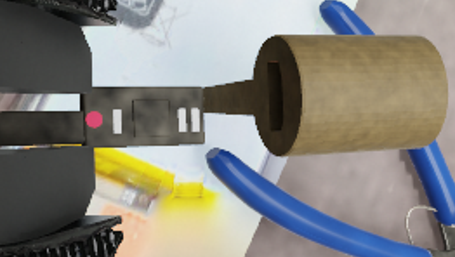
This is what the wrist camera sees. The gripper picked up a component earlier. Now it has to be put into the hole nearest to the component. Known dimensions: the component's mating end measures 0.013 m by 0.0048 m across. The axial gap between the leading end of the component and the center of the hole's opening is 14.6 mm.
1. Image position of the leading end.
(201, 115)

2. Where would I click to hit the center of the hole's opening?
(275, 96)

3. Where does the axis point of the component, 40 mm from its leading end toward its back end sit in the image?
(10, 118)

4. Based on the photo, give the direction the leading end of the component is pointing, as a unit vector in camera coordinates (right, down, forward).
[0.86, -0.03, 0.52]

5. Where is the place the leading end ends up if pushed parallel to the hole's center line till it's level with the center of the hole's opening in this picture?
(262, 113)

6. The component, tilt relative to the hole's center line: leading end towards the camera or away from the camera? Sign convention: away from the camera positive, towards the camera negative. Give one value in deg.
-1

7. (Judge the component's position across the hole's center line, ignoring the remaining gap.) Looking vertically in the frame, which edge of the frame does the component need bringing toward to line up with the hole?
The top edge

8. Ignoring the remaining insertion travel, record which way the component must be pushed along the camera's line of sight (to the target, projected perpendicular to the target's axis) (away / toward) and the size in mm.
Toward, 8 mm

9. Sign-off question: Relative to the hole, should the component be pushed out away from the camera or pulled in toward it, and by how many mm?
In toward the camera, 8 mm
